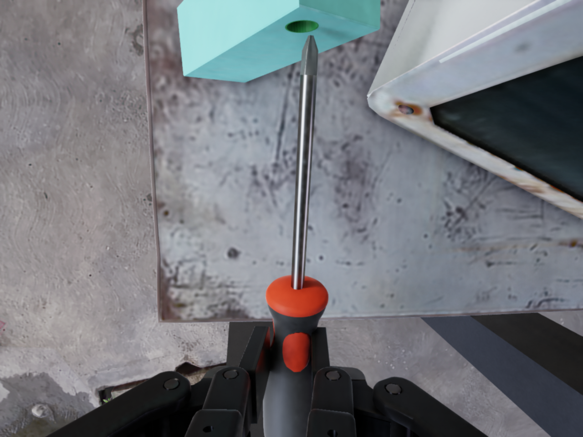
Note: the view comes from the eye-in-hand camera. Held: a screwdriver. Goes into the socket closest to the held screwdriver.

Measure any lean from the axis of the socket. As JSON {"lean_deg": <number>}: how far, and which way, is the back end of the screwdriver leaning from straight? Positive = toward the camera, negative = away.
{"lean_deg": -10.8}
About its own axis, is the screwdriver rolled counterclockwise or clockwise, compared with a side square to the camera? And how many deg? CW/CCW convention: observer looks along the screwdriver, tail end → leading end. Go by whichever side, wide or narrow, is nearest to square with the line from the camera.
clockwise, 24.3°
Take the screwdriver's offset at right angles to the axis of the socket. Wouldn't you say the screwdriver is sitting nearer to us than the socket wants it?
Yes
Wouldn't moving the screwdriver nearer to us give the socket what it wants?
No
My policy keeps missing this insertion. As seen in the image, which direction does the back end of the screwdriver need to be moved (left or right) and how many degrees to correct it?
Right, 5.0 degrees
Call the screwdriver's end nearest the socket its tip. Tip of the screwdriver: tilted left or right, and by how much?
Right by 5.0°
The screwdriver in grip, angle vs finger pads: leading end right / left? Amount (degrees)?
right, 3.5°
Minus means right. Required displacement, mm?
3 mm
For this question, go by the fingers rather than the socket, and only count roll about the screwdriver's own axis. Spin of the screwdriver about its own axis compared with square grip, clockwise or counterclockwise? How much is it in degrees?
clockwise, 25.2°
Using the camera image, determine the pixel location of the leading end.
(310, 35)
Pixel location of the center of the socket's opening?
(301, 26)
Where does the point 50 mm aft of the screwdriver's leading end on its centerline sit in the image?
(303, 182)
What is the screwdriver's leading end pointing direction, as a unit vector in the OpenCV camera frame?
[0.04, -0.93, -0.38]
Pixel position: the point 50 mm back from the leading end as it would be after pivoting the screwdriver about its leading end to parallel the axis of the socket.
(314, 187)
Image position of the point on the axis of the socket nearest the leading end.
(302, 37)
